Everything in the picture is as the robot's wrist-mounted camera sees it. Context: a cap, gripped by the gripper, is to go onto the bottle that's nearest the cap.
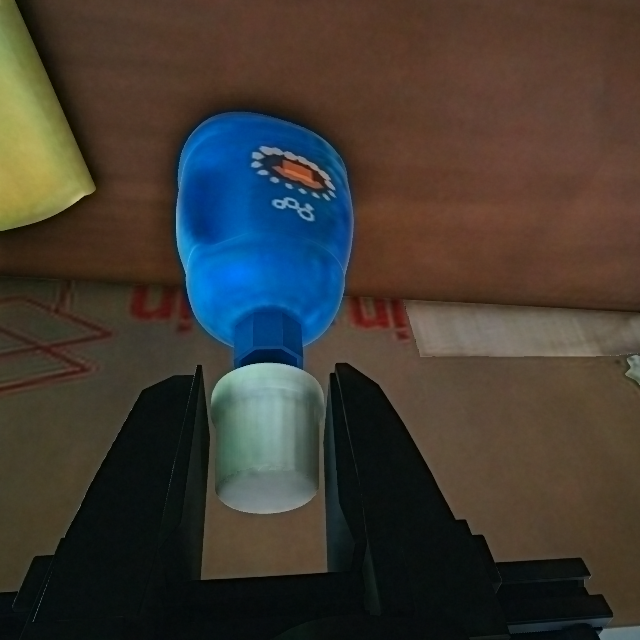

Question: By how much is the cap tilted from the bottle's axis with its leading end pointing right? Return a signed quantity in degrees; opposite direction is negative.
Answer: 0
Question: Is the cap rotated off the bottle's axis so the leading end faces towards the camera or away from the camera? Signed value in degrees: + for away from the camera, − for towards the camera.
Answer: 3
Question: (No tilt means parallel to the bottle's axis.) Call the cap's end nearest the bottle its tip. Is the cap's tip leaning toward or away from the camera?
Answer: It's leaning away from the camera.
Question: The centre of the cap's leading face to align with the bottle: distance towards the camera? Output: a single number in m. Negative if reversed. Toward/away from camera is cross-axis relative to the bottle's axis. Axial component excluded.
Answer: -0.0125
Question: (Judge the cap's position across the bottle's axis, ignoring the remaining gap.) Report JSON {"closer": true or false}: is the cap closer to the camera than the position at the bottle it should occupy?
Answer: {"closer": true}
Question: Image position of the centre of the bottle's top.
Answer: (269, 367)
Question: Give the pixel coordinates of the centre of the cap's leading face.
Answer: (268, 396)
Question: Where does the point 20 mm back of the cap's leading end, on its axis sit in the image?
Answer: (268, 475)
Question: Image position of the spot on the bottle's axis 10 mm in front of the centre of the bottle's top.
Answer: (269, 397)
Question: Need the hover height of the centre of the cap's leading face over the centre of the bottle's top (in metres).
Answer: 0.0178 m
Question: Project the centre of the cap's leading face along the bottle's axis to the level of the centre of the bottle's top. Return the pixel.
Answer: (268, 338)
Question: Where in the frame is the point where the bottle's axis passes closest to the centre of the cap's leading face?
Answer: (269, 423)
